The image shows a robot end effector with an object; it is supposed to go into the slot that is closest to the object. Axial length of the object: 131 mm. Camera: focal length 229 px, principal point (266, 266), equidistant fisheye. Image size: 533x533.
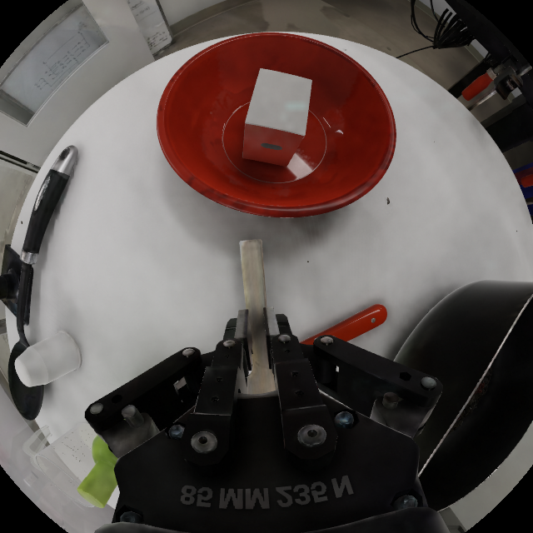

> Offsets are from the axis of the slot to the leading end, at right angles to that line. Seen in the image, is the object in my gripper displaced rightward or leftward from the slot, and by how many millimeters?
Leftward, 2.6 mm
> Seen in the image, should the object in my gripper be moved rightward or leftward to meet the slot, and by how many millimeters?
Rightward, 2.6 mm
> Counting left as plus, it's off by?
2.6 mm
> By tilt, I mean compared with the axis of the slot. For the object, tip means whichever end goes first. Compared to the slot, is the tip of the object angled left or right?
Left.
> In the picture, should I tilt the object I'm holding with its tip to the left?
No
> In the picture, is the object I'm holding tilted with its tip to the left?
Yes
